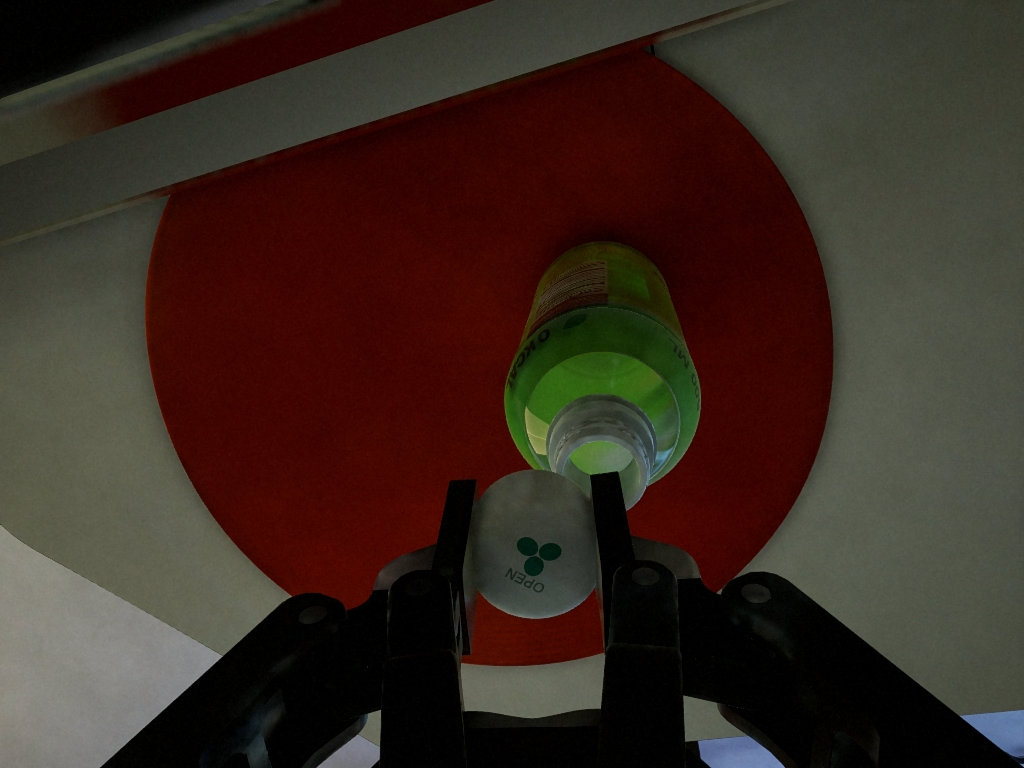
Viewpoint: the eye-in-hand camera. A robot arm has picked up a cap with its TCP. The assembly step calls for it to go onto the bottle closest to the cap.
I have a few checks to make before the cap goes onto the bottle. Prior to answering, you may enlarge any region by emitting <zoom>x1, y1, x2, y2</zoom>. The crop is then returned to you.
<zoom>370, 310, 740, 680</zoom>
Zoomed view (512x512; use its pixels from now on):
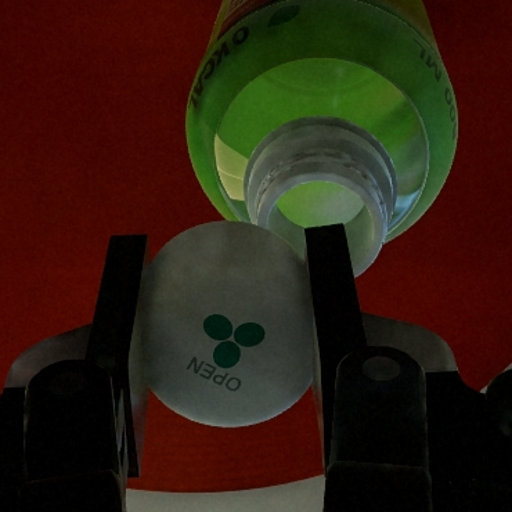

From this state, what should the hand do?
Tilt the cap's rear end 5° to the left, pivoting on its leading end. Shift the cap 15.6 mm to the right and 0.9 mm toward the viewer. Then slide it straight on.
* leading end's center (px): (228, 297)
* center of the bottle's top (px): (319, 230)
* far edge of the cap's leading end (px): (223, 373)
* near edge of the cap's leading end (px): (233, 217)
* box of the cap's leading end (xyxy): [142, 217, 315, 372]
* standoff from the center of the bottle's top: 27.8 mm
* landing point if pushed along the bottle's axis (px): (239, 227)
